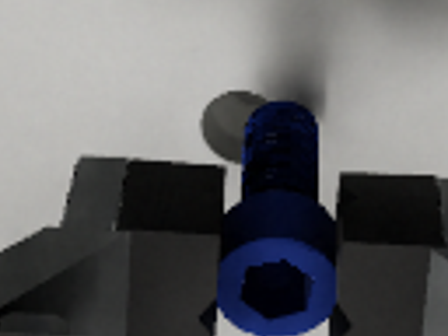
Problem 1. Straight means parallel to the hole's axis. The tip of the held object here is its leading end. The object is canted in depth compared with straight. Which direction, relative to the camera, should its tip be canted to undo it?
Away from the camera

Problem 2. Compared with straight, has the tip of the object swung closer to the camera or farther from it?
closer

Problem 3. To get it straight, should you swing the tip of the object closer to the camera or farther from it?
farther

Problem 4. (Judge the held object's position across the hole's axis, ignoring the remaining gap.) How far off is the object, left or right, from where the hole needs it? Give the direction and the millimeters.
4.2 mm right

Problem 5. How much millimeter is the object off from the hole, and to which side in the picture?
4.2 mm to the right

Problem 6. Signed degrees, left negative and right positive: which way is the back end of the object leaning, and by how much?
+8°

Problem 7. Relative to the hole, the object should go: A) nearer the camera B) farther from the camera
B

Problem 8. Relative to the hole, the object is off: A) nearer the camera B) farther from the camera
A

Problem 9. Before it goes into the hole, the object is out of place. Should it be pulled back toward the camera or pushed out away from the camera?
Pushed out
